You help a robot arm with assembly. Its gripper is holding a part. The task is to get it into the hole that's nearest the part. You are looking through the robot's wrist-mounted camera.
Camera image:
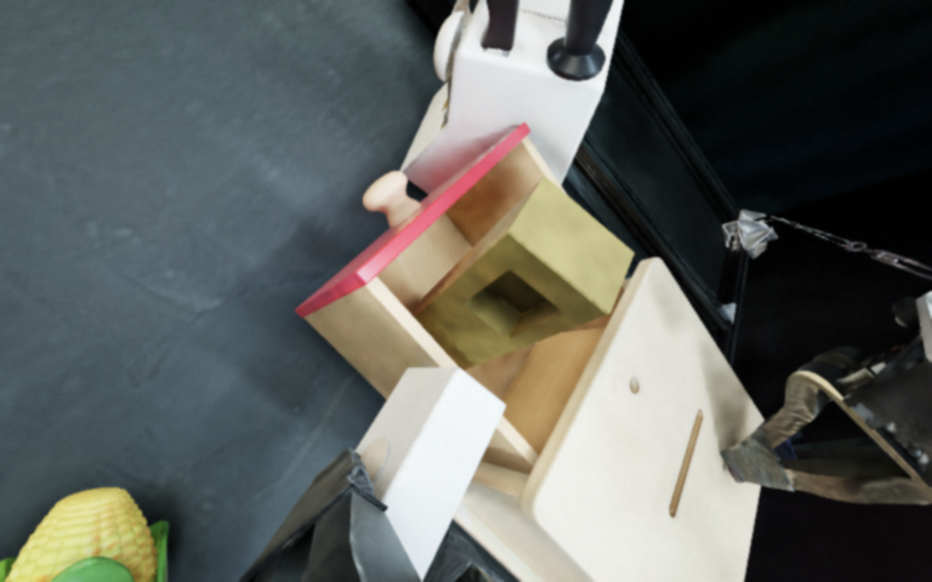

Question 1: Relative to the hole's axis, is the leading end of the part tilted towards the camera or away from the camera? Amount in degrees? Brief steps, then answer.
If it were straight, the part would be seen about 72° from end-on
It's seen about 75° from end-on
Its back end leans 75 - 72 = 3° away from the camera, so its leading end points towards the camera
Answer: Towards, 3 degrees
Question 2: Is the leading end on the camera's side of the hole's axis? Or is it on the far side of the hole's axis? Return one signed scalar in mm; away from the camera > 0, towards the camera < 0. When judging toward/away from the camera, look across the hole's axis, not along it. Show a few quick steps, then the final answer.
Leading end at [453, 384], hole at [508, 308]
Gap along the axis ≈ 34.1 mm
Pushed straight in, it lands at [497, 308]
Its miss has a component of 5.2 px away from the camera
Scale that way ≈ 1.34 px/mm
Offset = 5.2 / 1.34 = 3.9 mm
Answer: 3.9
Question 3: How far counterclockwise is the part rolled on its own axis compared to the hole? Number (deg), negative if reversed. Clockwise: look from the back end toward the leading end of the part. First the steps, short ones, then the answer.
Across its leading end, its midline runs from [430, 366] to [475, 401]
Matched to the hole, that would run from [427, 366] to [478, 401]
So it's rolled about 12° clockwise
Answer: -12
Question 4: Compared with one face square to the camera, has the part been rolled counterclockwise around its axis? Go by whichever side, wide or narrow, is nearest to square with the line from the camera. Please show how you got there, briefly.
Across its leading end, its midline runs from [430, 366] to [475, 401]
Square to the camera, that would run from [426, 368] to [481, 400]
So it's rolled about 27° clockwise
Answer: No
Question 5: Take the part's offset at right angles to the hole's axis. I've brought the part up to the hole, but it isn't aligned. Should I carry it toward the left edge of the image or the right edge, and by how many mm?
The right edge, 3.3 mm
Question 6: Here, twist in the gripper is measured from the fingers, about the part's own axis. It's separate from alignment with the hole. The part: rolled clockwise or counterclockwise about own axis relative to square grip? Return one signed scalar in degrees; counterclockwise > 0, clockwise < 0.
9
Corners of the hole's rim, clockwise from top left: [461, 304], [509, 268], [565, 313], [507, 339]
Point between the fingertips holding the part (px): [381, 483]
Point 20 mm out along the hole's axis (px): [483, 351]
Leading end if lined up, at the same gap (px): [464, 386]
